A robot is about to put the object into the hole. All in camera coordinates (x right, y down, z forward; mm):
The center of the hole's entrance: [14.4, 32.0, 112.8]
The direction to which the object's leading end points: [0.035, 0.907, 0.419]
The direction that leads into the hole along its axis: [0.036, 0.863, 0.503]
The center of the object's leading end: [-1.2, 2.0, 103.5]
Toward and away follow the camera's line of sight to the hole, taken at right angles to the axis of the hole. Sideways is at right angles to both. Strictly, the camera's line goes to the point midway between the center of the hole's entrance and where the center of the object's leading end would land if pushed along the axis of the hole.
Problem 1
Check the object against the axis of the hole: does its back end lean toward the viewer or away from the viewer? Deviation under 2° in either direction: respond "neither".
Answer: away
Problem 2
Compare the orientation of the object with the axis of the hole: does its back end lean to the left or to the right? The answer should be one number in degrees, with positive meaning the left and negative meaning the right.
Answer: 0
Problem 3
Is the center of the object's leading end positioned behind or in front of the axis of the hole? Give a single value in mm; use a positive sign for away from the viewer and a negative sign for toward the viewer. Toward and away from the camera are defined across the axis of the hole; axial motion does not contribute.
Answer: 6
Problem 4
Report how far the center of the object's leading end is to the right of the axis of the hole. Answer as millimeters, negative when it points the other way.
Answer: -15
